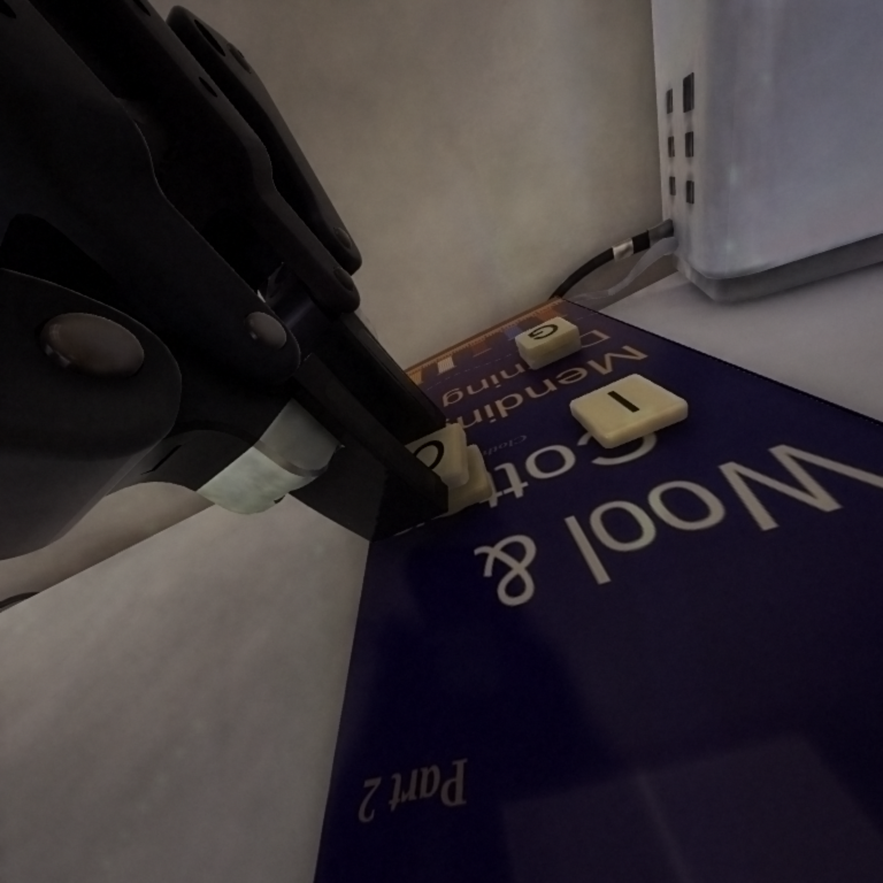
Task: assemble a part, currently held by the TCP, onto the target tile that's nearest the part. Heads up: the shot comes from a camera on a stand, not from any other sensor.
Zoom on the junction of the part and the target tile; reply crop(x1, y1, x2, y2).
crop(370, 420, 510, 560)
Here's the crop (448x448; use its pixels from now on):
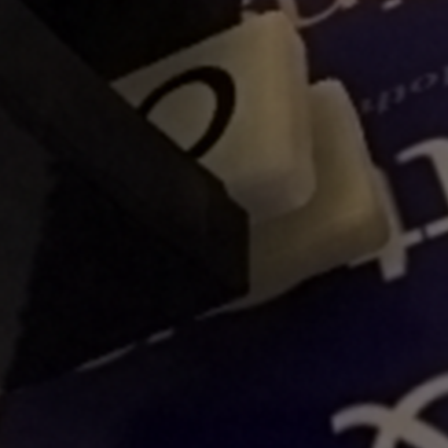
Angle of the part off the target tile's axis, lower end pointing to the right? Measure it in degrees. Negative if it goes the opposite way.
6
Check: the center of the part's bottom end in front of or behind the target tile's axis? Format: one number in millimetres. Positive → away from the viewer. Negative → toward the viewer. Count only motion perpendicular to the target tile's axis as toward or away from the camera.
-1
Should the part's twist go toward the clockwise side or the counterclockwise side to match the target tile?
counterclockwise
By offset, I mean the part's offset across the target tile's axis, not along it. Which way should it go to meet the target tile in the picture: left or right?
Right
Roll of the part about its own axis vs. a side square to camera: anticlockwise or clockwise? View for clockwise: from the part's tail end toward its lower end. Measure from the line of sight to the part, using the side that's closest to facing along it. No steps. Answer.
Clockwise
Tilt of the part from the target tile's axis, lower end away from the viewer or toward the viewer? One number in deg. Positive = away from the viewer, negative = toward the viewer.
2
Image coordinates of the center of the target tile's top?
(251, 174)
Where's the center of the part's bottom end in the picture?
(206, 153)
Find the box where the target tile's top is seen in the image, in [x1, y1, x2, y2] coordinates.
[151, 68, 379, 297]
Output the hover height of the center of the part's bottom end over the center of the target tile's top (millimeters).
5 mm
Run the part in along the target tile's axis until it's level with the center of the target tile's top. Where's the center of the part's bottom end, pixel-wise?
(233, 196)
